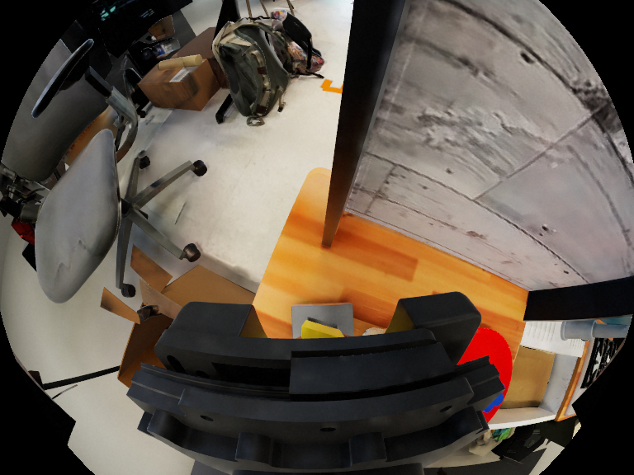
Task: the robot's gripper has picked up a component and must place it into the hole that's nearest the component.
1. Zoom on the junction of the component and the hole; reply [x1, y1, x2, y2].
[280, 270, 410, 400]
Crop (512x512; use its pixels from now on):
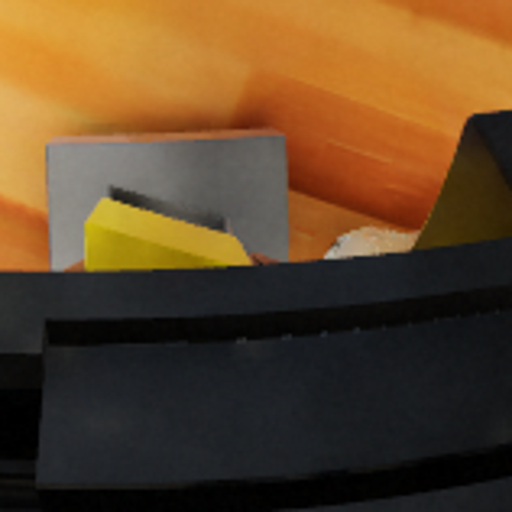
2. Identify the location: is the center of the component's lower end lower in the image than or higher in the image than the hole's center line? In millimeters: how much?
Higher, 5 mm
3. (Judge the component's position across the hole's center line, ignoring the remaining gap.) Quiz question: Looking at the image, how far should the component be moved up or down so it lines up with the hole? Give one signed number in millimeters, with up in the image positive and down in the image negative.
-5 mm
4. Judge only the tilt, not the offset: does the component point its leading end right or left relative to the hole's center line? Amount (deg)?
Right, 1°
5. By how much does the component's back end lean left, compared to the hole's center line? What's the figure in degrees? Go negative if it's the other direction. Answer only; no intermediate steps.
1
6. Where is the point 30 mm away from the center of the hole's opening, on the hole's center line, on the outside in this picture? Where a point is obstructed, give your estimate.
(175, 314)
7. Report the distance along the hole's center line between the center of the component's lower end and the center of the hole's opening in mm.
Hard to tell from nearly end-on: roughly 25 to 49 mm. A look from the side would help.
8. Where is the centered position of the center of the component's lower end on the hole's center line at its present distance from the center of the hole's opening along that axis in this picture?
(178, 333)
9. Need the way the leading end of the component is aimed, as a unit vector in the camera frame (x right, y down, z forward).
[0.02, 0.27, 0.96]
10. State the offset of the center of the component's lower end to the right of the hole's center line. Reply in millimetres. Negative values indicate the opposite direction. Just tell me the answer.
-1
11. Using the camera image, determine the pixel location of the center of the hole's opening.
(172, 282)
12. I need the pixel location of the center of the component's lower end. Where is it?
(172, 309)
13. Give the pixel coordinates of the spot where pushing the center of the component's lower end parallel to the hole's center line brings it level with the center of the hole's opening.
(167, 262)
